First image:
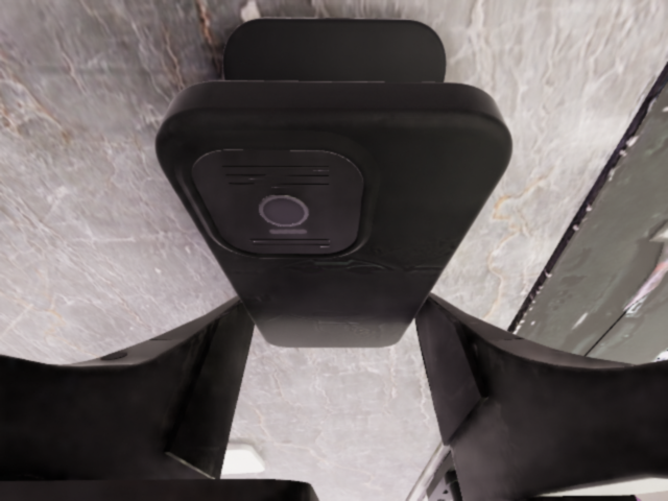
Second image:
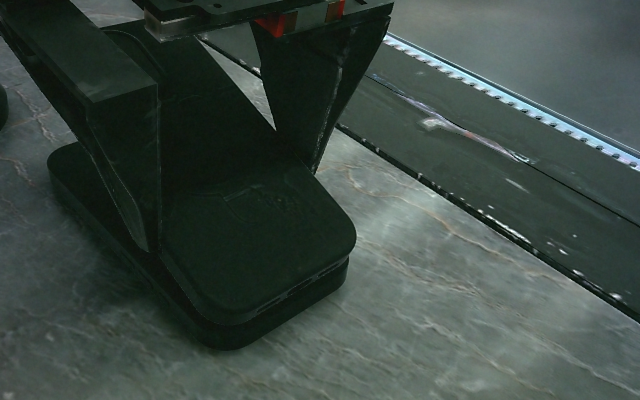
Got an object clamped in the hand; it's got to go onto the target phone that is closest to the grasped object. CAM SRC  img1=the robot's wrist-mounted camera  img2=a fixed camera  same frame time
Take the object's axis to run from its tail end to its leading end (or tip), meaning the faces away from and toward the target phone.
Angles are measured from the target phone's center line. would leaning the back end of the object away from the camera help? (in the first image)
no

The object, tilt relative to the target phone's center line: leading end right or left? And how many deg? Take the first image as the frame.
left, 0.2 deg

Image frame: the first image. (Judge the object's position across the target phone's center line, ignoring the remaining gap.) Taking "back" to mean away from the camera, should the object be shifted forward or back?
forward

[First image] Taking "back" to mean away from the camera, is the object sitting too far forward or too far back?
too far back
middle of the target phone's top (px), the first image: [333, 226]
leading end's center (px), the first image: [333, 267]
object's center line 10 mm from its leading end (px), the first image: [332, 289]
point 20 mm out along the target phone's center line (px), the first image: [333, 253]
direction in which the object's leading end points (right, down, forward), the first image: [0.00, -0.84, 0.54]
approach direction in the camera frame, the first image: [0.00, -0.62, 0.78]
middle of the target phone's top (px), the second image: [188, 199]
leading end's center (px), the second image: [190, 157]
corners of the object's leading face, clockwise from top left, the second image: [21, 62], [172, 29], [361, 254], [216, 340]
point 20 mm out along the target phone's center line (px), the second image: [187, 163]
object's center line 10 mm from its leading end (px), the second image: [194, 142]
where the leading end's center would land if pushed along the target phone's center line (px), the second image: [192, 203]
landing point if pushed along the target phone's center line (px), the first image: [333, 231]
